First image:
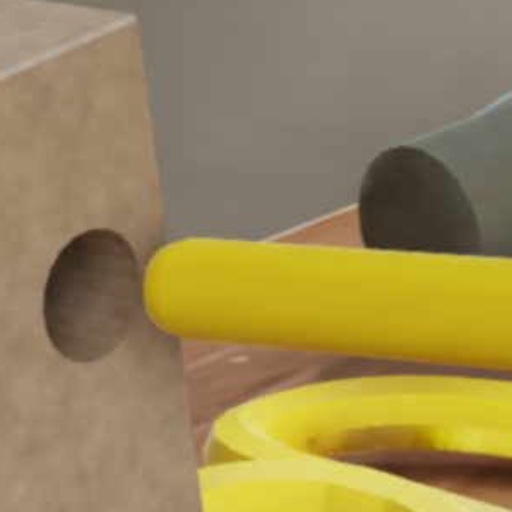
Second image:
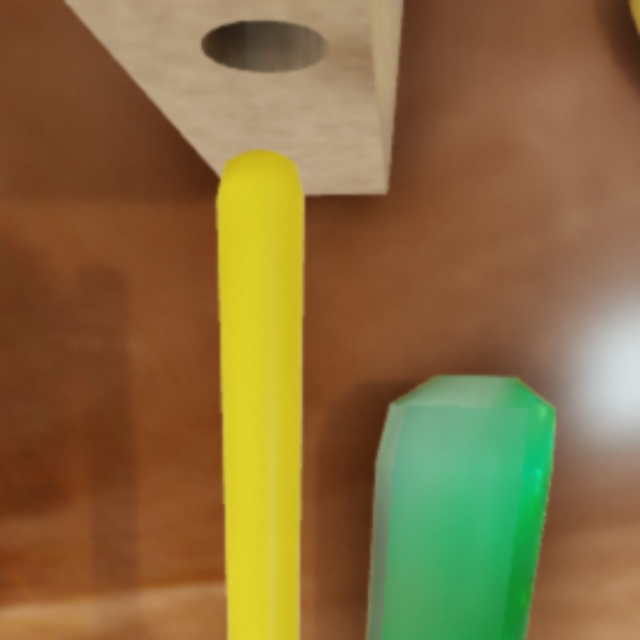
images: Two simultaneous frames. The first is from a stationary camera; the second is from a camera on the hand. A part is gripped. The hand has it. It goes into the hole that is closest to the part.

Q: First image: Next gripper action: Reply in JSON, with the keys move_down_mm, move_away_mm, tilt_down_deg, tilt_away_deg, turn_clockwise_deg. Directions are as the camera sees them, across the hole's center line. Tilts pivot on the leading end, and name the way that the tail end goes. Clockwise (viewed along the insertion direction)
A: {"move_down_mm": 1.9, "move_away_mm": 0.9, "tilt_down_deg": 5, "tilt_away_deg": 1, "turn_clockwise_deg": 0}
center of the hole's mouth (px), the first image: (92, 295)
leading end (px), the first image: (164, 286)
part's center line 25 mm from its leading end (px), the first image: (418, 308)
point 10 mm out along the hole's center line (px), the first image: (185, 316)
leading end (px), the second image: (260, 157)
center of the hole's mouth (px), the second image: (265, 48)
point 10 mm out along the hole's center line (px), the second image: (262, 190)
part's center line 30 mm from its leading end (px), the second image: (259, 508)
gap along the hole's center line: 8 mm
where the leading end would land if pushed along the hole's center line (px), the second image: (262, 38)
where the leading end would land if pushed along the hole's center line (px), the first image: (89, 271)
